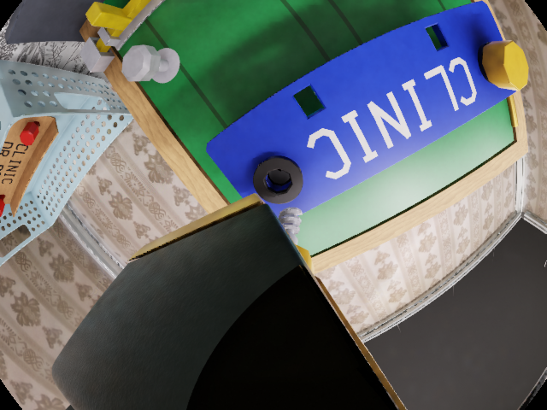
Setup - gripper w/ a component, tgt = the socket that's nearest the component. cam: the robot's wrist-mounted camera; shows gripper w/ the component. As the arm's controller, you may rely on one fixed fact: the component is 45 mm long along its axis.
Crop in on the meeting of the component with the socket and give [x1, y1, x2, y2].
[240, 150, 340, 250]
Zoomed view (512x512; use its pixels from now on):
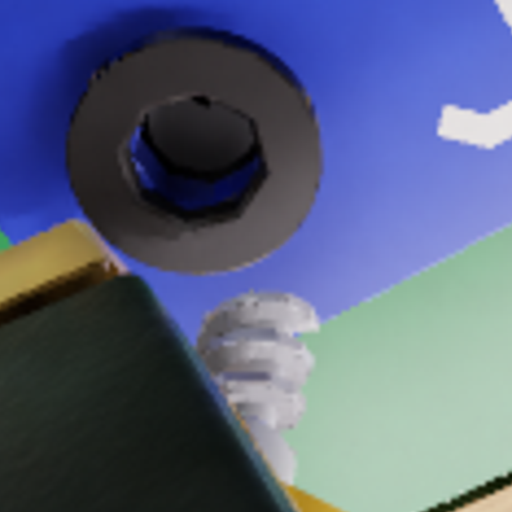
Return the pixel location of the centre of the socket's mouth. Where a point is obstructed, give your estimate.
(192, 162)
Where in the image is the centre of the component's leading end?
(262, 315)
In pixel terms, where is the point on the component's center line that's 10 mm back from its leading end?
(244, 392)
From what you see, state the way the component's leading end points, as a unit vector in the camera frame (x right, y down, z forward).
[0.21, -0.61, 0.77]
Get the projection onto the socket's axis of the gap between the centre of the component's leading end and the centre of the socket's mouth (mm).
9.7 mm
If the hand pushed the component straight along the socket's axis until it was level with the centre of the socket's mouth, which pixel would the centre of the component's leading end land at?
(264, 264)
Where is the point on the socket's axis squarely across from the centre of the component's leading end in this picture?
(184, 207)
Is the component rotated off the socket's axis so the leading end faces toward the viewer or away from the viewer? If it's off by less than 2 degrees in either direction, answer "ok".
Toward
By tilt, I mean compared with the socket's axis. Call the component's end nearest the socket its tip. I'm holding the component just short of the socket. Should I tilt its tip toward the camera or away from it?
Away from the camera.
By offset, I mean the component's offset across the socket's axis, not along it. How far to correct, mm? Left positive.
7.7 mm
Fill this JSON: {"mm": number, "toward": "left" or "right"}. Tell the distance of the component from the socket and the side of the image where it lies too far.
{"mm": 7.7, "toward": "right"}
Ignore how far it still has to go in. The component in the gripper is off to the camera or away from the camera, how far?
Away from the camera, 9.8 mm.
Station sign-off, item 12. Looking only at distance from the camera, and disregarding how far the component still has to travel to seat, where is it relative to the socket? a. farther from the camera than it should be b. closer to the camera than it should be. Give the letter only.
a
